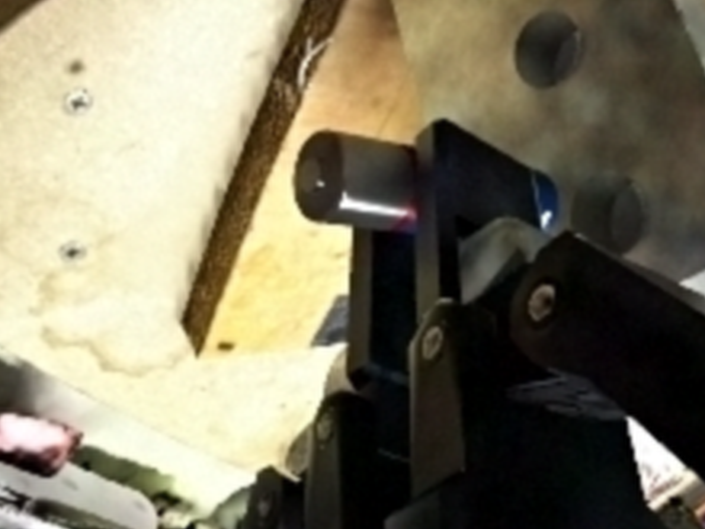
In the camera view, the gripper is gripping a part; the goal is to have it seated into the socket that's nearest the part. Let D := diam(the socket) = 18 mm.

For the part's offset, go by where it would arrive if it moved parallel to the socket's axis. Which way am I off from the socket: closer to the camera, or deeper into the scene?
Deeper into the scene.
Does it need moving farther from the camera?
No.
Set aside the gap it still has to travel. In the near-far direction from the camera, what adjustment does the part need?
Move it nearer the camera.
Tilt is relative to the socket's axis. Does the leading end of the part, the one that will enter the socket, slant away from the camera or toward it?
toward
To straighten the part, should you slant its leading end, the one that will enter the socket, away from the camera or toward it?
away
